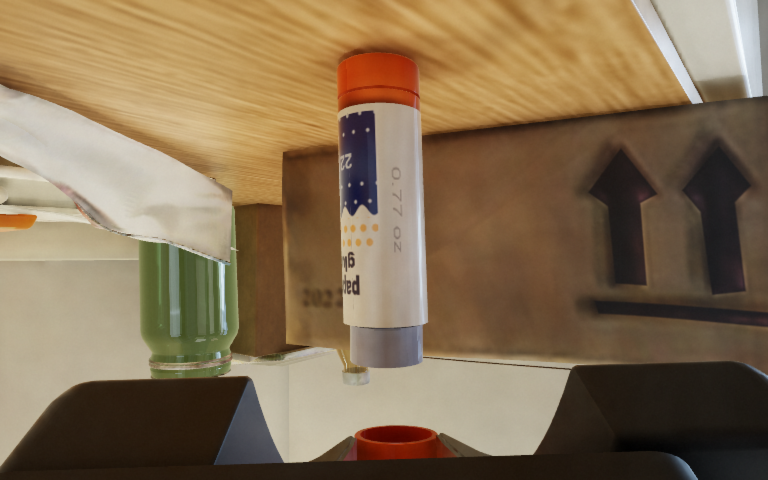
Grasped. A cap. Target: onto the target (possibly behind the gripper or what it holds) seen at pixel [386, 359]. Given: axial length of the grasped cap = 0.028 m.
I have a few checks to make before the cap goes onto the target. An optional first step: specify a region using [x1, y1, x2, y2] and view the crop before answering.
[300, 280, 500, 480]
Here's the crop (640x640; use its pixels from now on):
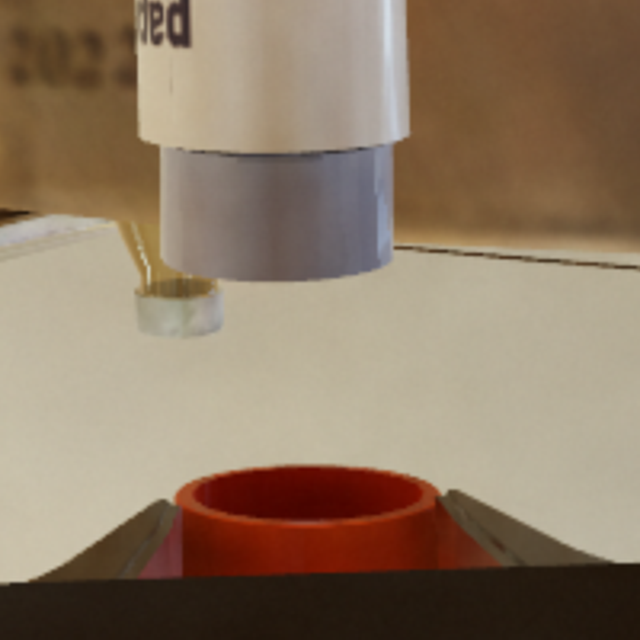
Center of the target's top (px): (277, 255)
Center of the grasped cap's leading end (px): (307, 492)
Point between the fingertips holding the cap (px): (295, 533)
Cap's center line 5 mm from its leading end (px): (308, 544)
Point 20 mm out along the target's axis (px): (280, 470)
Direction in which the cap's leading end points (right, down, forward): [-0.01, -0.99, 0.17]
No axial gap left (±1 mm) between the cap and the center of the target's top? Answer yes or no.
No
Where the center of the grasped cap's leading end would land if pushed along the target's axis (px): (304, 233)
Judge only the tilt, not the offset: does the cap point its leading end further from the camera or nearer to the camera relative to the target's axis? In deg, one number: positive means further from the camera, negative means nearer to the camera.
8
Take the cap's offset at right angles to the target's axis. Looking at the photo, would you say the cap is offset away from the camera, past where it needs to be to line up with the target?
Yes
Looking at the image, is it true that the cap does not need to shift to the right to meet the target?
Yes
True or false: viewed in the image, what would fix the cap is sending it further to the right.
False
